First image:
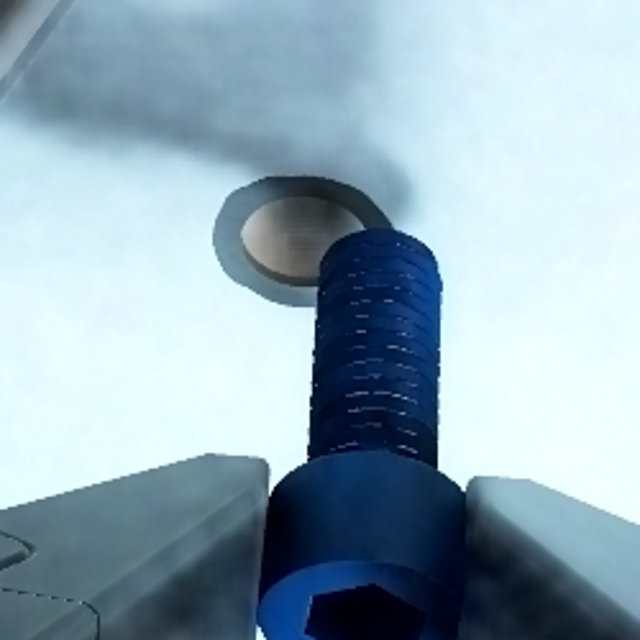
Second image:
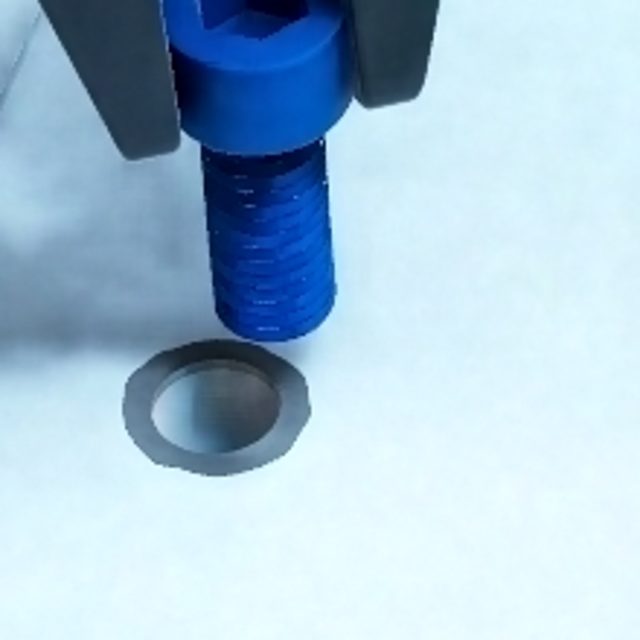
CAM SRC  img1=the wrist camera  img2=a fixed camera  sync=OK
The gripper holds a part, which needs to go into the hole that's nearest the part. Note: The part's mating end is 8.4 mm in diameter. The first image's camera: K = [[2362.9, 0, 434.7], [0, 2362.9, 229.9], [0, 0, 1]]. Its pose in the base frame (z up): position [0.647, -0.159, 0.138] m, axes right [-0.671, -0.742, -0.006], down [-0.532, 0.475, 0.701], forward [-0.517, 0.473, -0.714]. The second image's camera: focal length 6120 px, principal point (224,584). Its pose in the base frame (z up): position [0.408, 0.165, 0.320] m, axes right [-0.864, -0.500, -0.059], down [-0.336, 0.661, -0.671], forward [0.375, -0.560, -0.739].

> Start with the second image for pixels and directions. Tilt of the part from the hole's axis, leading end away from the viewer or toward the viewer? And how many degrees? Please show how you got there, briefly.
If it were straight, the part would be seen about 45° from end-on
It's seen about 42° from end-on
Its back end leans 45 - 42 = 3° toward the viewer, so its leading end points away from the viewer
=> 3 degrees away
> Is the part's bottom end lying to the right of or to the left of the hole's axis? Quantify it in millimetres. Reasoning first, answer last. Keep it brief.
Leading end at (275,303), hole at (216,406)
Gap along the axis ≈ 5.3 mm
Pushed straight in, it lands at (280,358)
Its miss has a component of 67.5 px to the right
Scale that way ≈ 14.73 px/mm
Offset = 67.5 / 14.73 = 4.6 mm
=> 4.6 mm right
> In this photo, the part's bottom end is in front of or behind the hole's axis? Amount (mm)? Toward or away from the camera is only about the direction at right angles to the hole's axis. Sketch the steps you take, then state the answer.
The second image: leading end at (275,303), hole at (216,406)
The first image: leading end at (381,270), hole at (304,242)
Let g be the gap along the axis, d the offset away from the second image's camera, and s the offset to the right in the second image
s ≈ 4.6 mm
In the second image it looks 6.6 mm out along the axis: 0.7 g + 0.72 d - 0.01 s = 6.6
In the first image it looks 1.5 mm out along the axis: 0.71 g - 0.7 d + 0.12 s = 1.5
Solving: g = 5.3 mm, d = 4.1 mm
=> 4.1 mm behind
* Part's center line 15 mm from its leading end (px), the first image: (371,449)
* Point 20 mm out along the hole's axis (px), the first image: (289,466)
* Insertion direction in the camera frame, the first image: [0.01, -0.70, 0.71]
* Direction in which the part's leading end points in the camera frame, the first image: [0.02, -0.73, 0.68]
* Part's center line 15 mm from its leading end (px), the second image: (263,148)
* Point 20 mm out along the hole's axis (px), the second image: (197,193)
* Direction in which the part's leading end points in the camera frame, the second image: [0.06, 0.64, 0.77]
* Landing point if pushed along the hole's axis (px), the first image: (382,214)
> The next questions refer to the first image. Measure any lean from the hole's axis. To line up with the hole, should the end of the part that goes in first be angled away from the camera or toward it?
away
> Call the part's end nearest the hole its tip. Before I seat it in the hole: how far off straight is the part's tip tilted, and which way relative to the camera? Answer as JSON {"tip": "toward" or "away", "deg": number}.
{"tip": "toward", "deg": 2}
